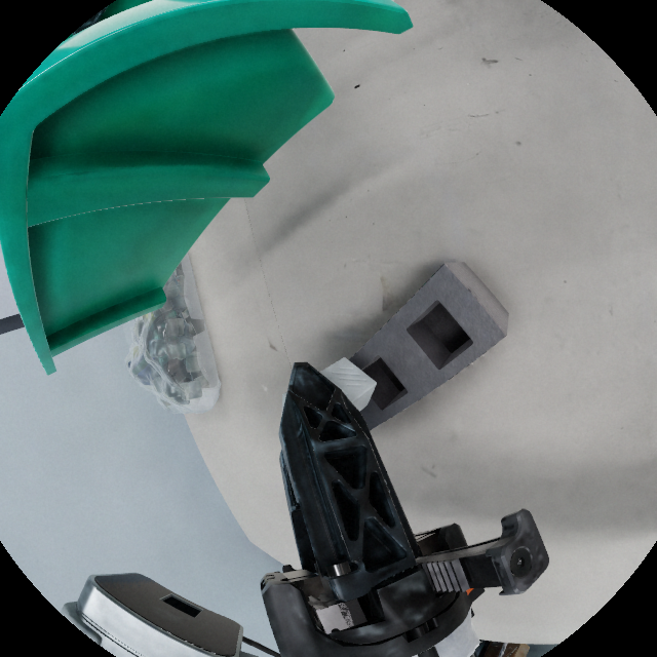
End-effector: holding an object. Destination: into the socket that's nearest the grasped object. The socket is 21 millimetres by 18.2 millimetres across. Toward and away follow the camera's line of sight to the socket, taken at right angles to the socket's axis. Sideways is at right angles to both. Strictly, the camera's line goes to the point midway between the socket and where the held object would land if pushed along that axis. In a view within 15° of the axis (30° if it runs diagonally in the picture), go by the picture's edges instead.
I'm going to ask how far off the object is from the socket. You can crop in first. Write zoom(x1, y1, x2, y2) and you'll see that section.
zoom(290, 330, 440, 480)
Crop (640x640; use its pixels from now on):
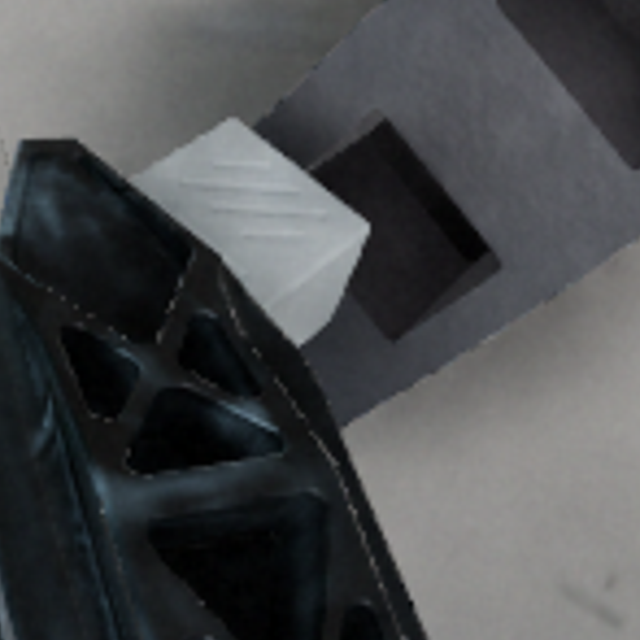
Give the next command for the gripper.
Tilt the object's back end 10.9° closer to the camera, pivoting on its leading end. Roll it 19.8° clockwise, as seen from its back end. Move the object 7.4 mm down in the image and 6.8 mm closer to the camera. Then push it straight in.
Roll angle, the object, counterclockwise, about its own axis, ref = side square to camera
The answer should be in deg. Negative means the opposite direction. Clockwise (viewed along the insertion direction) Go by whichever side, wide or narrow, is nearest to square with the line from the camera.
23.1
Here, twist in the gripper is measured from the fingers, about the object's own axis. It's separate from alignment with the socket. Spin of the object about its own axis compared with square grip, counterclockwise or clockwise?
counterclockwise
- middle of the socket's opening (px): (384, 230)
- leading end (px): (284, 219)
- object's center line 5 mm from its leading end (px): (253, 242)
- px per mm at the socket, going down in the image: 9.4
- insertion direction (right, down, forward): [0.62, -0.23, 0.75]
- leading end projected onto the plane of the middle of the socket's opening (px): (304, 206)
